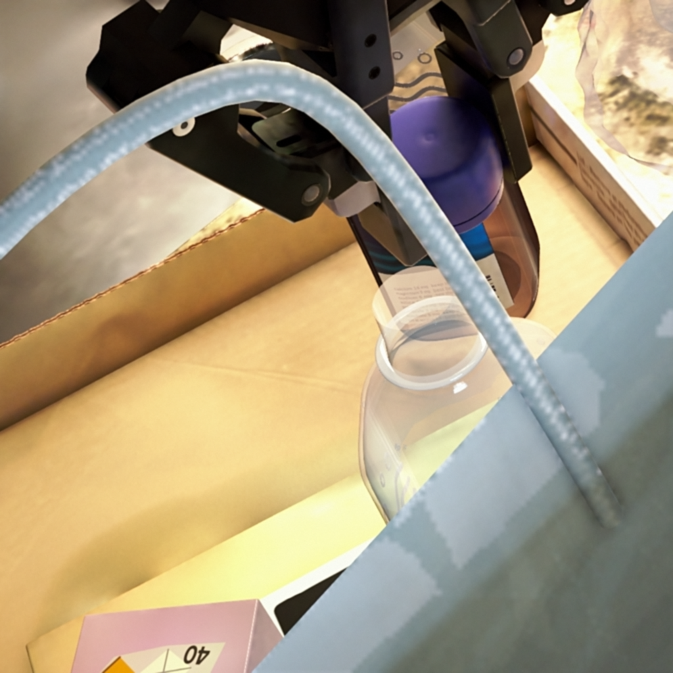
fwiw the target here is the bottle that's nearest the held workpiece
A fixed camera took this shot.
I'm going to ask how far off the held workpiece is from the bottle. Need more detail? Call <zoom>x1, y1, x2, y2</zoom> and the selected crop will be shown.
<zoom>263, 50, 673, 460</zoom>
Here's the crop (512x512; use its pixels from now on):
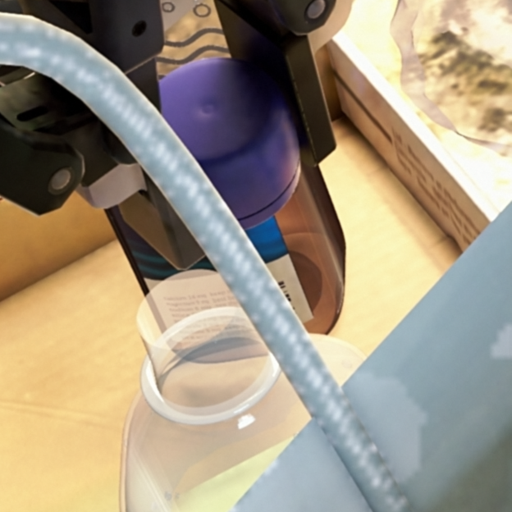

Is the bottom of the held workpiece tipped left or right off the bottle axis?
left

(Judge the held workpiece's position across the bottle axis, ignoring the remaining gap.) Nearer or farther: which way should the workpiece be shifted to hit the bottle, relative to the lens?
Farther

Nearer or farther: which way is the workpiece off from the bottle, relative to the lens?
Nearer

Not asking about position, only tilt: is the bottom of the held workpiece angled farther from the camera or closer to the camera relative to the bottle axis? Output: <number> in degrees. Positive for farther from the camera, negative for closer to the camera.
9

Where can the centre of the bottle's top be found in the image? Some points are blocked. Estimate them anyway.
(187, 308)

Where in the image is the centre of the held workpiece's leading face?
(229, 178)

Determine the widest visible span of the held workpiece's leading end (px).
145

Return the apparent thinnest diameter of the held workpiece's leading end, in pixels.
111

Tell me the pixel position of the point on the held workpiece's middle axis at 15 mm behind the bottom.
(215, 131)

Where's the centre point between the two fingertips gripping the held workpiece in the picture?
(231, 186)

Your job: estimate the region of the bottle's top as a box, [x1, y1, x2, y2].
[136, 269, 238, 349]

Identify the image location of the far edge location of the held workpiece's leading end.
(207, 127)

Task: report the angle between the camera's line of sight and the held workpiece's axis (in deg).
40

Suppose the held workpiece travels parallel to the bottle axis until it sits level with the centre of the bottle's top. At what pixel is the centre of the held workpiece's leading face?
(279, 301)
